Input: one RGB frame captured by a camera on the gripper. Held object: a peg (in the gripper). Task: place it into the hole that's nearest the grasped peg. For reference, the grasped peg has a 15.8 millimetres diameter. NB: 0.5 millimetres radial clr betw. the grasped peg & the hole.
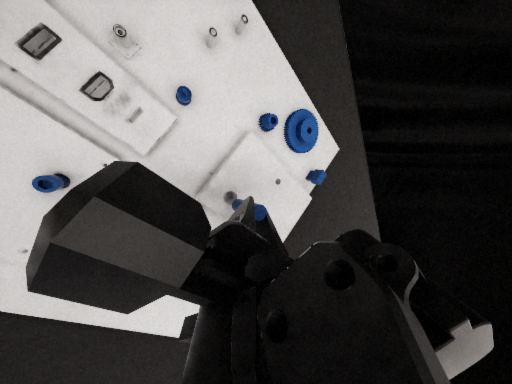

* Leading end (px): [237, 205]
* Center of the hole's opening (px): [230, 197]
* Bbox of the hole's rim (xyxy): [224, 191, 237, 204]
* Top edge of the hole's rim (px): [230, 191]
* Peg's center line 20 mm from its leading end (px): [245, 208]
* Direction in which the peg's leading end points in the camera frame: [-0.51, -0.07, 0.86]
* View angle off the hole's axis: 23 deg

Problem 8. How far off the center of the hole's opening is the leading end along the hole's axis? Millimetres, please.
Hard to tell from this far: about 4 to 25 mm. A closer look would help.
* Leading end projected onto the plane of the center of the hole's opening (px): [234, 202]
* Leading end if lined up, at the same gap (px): [234, 200]

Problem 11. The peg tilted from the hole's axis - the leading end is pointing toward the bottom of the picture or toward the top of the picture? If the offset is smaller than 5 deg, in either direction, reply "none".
Down

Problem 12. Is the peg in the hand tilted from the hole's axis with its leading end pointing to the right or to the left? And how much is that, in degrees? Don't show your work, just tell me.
3 deg left

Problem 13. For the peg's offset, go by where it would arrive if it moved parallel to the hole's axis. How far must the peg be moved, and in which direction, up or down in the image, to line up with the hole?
7 mm up

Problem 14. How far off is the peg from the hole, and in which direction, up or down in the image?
7 mm down
